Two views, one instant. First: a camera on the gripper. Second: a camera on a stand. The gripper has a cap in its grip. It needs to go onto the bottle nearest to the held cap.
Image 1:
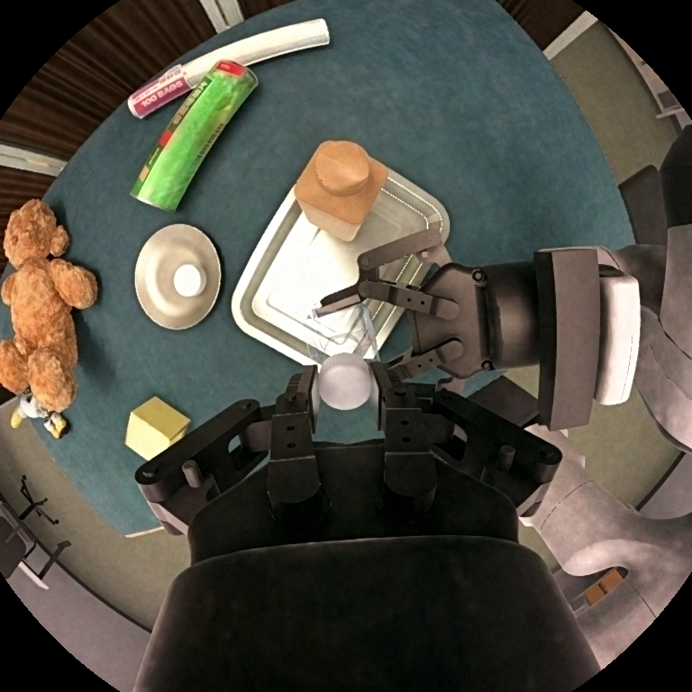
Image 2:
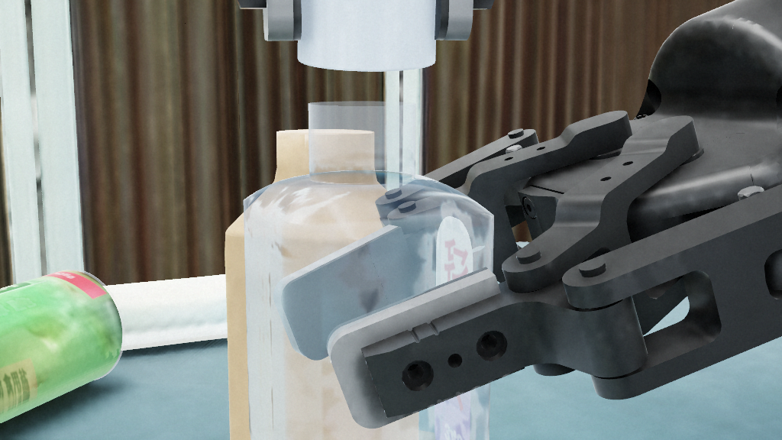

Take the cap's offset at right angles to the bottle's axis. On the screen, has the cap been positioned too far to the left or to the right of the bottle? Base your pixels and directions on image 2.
It has been positioned too far to the right.
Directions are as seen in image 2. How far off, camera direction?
8.1 mm too close to the camera.
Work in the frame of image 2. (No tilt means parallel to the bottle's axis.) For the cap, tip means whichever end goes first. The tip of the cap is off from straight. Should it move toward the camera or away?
toward
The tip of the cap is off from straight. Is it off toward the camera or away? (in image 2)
away
